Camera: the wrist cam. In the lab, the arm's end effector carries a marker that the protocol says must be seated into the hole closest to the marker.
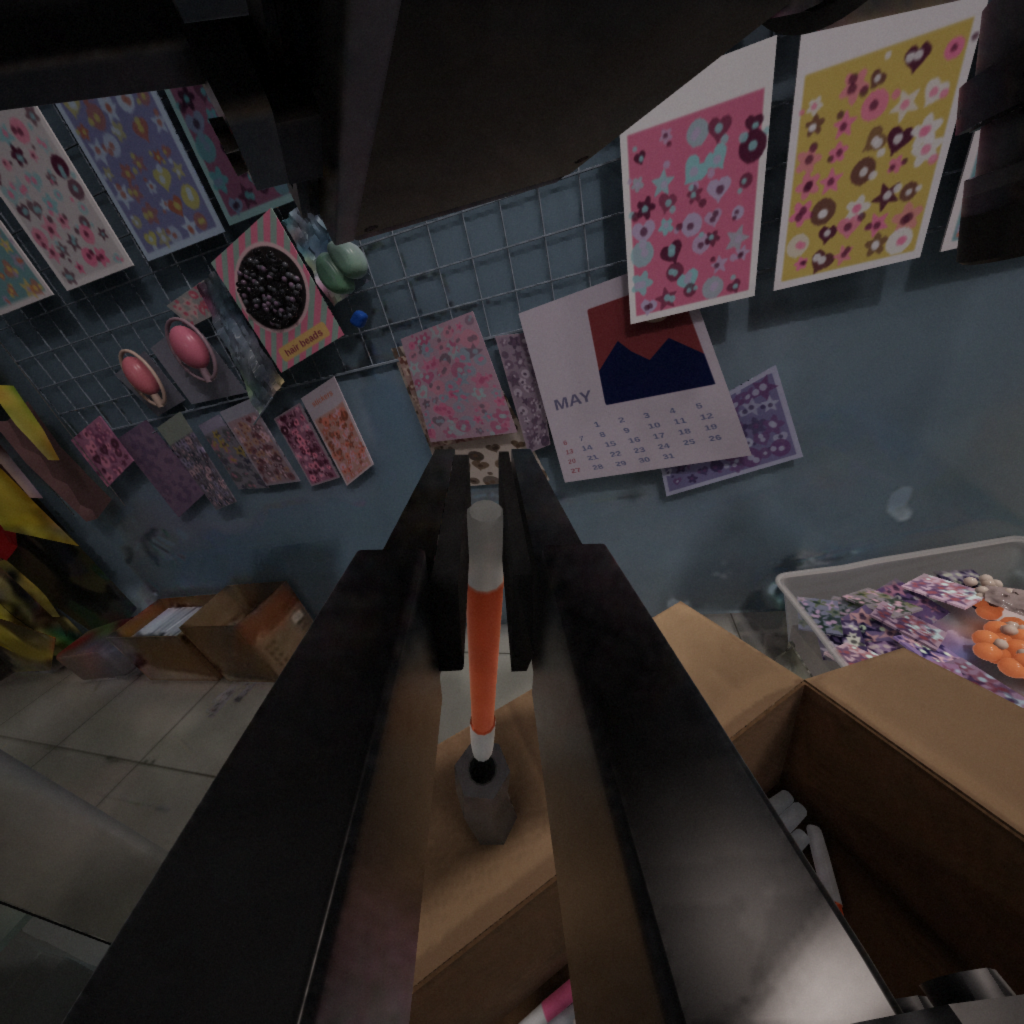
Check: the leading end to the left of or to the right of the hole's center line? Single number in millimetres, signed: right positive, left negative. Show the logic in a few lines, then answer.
Leading end at (482,751), hole at (482,768)
Gap along the axis ≈ 24.4 mm
Pushed straight in, it lands at (481,774)
Its miss has a component of 0.5 px left
Scale that way ≈ 2.06 px/mm
Offset = 0.5 / 2.06 = 0.2 mm
Answer: -0.2

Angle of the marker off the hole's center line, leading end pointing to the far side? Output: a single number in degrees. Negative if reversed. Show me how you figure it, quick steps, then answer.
Leading end at (482,751)
50 mm back along its center line: (482,711)
If it were straight, that would be at (484,688)
The difference has a component of 21.4 px to the near side
At about 2.76 px/mm, that's 21.4 / 2.76 = 7.8 mm
Its tail end leans asin(7.8 / 50) = 9° that way, so its leading end points to the far side
Answer: 9

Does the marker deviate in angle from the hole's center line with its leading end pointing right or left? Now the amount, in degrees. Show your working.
Leading end at (482,751)
50 mm back along its center line: (482,711)
If it were straight, that would be at (484,688)
The difference has a component of 0.8 px left
At about 2.79 px/mm, that's 0.8 / 2.79 = 0.3 mm
Its tail end leans asin(0.3 / 50) = 0° that way
Answer: 0 degrees

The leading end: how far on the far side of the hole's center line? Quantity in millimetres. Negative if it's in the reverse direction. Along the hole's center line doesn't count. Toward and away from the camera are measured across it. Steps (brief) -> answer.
Leading end at (482,751), hole at (482,768)
Gap along the axis ≈ 24.4 mm
Pushed straight in, it lands at (481,774)
Its miss has a component of 6.0 px to the near side
Scale that way ≈ 2.38 px/mm
Offset = 6.0 / 2.38 = 2.5 mm
Answer: -2.5

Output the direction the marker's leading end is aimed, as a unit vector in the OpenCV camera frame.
[-0.06, 0.73, 0.68]

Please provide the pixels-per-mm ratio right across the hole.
2.0

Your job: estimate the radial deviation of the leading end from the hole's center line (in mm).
2.6
